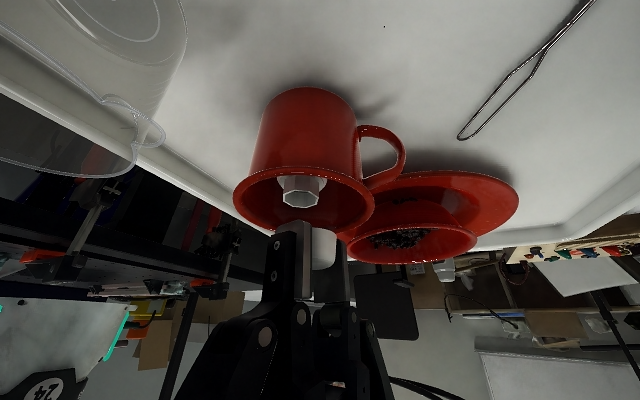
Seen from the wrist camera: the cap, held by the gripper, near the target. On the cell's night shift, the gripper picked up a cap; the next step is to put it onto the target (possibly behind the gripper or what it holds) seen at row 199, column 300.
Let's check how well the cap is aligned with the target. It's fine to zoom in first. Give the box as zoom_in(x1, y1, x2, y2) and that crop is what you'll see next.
zoom_in(260, 150, 380, 270)
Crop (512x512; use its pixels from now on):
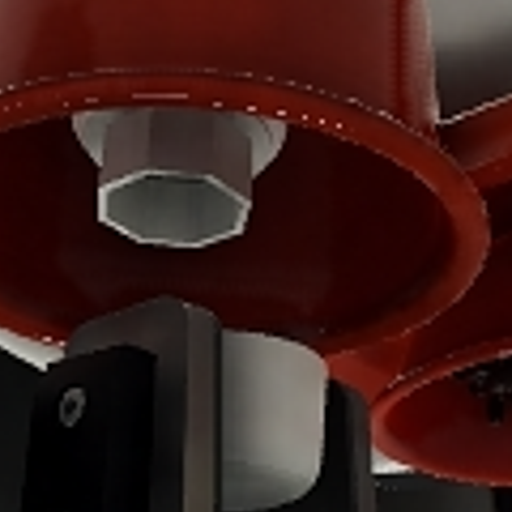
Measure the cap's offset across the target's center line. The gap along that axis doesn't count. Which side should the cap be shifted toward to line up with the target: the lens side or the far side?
the far side
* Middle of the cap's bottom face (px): [214, 372]
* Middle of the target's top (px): [172, 210]
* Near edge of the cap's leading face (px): [220, 330]
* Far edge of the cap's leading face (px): [209, 406]
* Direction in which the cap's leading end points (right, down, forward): [0.00, -0.87, 0.49]
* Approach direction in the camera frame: [0.02, -0.87, 0.49]
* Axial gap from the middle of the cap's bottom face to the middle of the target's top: 29.9 mm
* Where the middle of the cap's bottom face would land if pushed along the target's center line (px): [222, 191]
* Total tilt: 1 deg
